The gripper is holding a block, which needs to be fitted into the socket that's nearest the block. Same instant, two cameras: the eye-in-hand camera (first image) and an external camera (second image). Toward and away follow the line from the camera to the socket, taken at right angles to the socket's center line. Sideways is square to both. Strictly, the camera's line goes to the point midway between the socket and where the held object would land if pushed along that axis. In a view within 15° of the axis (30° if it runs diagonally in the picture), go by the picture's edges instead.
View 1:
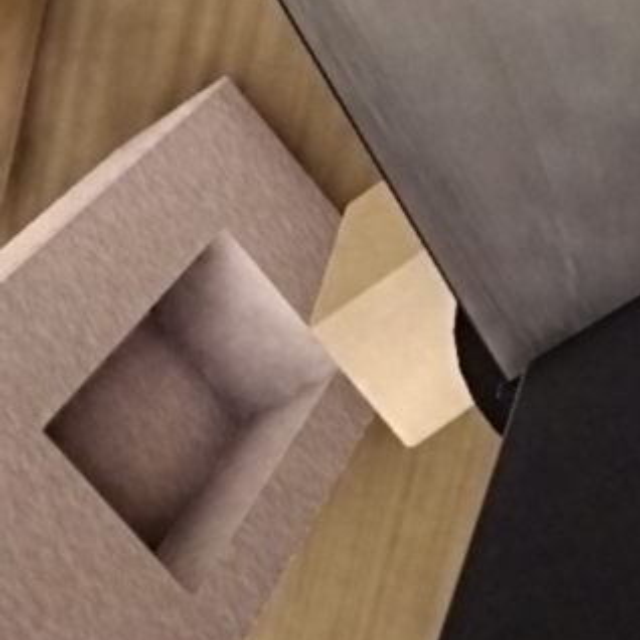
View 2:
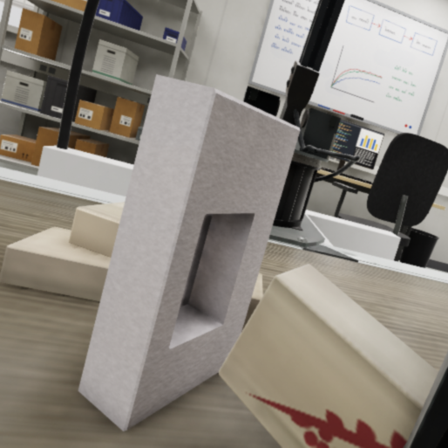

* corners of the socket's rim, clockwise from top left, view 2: (205, 213), (255, 213), (223, 325), (168, 350)
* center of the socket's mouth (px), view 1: (210, 393)

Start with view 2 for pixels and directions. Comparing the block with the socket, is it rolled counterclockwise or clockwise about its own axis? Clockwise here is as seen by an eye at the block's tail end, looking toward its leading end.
counterclockwise
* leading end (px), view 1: (374, 318)
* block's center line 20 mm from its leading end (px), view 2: (328, 380)

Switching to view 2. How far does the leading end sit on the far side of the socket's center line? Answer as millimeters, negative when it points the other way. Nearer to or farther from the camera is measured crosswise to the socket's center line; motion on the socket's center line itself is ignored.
-2
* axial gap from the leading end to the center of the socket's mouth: 18 mm
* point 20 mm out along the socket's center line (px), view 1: (363, 299)
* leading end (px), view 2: (263, 316)
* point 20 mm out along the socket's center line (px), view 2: (277, 308)
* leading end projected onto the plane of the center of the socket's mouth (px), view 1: (236, 401)
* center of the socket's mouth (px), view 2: (215, 276)
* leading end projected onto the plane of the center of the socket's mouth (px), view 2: (206, 284)
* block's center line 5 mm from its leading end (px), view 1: (417, 288)

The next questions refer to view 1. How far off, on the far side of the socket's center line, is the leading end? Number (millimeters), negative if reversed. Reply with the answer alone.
3

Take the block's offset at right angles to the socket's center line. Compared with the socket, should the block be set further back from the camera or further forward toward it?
Further forward
